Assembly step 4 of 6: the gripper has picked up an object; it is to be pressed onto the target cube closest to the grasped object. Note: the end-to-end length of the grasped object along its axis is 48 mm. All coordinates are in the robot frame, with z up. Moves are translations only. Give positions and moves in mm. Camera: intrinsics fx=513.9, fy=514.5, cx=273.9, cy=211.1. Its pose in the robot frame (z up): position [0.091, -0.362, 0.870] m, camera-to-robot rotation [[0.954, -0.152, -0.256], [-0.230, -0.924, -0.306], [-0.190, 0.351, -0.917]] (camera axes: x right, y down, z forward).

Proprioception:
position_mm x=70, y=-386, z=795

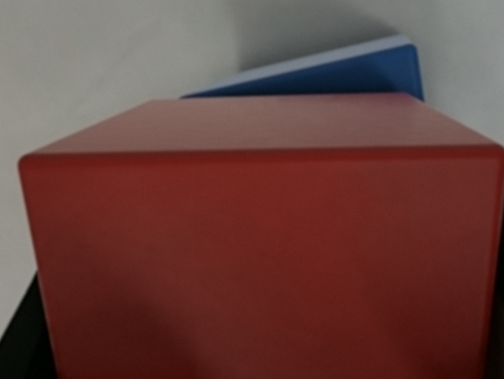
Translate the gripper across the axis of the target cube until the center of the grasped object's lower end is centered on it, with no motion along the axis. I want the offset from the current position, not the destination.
x=6, y=2, z=0
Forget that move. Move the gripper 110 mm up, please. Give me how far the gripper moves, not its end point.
x=0, y=0, z=110
